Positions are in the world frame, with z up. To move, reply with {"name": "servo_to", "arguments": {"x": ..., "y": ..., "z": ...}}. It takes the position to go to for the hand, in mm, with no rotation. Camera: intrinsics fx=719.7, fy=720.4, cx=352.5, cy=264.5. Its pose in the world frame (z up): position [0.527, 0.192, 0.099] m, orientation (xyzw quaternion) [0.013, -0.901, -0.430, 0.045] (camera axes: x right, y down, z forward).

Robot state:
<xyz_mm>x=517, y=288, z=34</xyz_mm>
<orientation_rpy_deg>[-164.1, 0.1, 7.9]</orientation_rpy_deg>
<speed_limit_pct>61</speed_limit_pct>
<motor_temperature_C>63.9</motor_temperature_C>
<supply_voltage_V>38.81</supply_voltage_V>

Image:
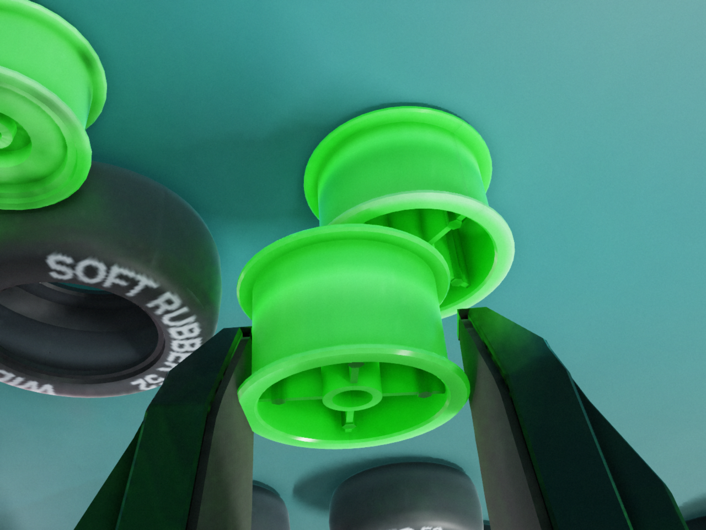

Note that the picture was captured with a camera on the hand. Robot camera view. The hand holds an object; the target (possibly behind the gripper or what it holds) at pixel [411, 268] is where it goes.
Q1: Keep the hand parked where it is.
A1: {"name": "servo_to", "arguments": {"x": 517, "y": 288, "z": 34}}
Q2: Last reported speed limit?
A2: 61%
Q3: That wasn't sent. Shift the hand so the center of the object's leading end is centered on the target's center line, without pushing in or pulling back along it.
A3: {"name": "servo_to", "arguments": {"x": 506, "y": 287, "z": 34}}
